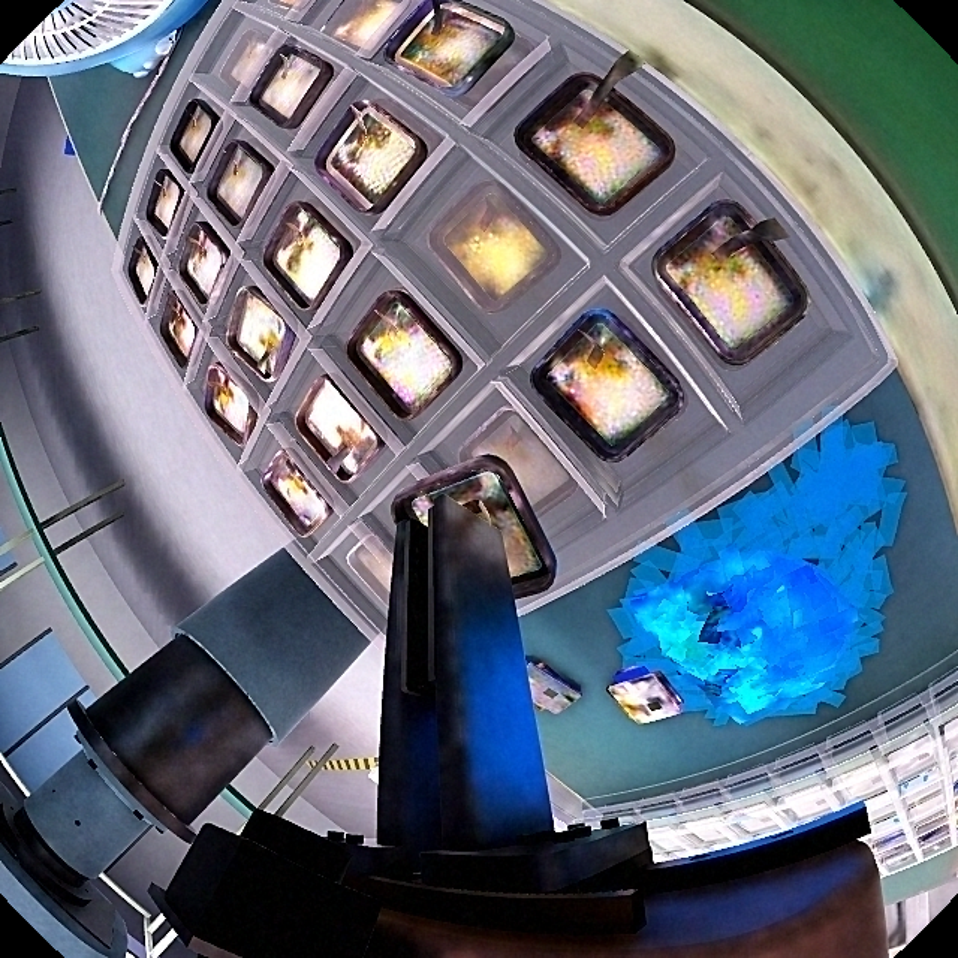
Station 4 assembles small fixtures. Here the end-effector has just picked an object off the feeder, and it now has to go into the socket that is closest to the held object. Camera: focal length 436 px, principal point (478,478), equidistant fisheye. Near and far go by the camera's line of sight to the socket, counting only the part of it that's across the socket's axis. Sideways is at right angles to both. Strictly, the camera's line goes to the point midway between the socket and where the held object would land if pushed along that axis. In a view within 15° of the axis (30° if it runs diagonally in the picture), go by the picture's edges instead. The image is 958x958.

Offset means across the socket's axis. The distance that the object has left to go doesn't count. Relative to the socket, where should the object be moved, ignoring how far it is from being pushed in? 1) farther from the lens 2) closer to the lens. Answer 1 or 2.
1
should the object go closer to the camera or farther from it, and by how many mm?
farther from the camera, 3.9 mm
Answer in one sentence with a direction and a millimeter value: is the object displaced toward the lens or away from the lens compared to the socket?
It is displaced 3.9 mm toward the lens.
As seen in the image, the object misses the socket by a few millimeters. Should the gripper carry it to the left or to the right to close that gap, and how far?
To the left, 3.1 mm
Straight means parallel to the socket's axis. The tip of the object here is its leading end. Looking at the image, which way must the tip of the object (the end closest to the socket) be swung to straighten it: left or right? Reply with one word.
right
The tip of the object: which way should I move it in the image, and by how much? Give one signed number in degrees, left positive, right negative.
-9°
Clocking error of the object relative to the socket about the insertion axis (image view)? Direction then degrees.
CW 18 deg
